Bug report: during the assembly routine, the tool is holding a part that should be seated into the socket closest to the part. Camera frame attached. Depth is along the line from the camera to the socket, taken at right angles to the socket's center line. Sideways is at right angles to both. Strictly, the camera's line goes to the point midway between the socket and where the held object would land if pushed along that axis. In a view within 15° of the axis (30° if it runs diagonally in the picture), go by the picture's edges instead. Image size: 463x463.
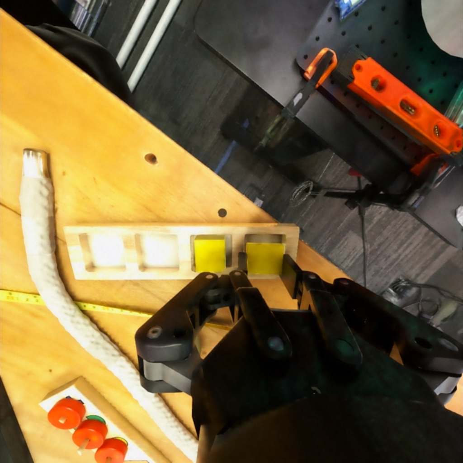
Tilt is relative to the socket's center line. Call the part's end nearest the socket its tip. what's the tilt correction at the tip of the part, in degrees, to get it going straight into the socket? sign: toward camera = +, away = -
+9.3°
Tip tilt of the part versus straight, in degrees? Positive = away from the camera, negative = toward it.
+9.3°
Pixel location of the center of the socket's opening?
(264, 253)
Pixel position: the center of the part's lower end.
(262, 256)
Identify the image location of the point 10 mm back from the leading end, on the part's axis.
(264, 259)
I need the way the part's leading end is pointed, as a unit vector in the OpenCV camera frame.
[0.00, -0.08, 1.00]
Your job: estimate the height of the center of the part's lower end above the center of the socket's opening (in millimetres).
5.9 mm
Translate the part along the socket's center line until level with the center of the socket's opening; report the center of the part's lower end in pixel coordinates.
(261, 254)
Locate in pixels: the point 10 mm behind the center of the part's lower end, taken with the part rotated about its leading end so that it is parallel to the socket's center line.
(264, 261)
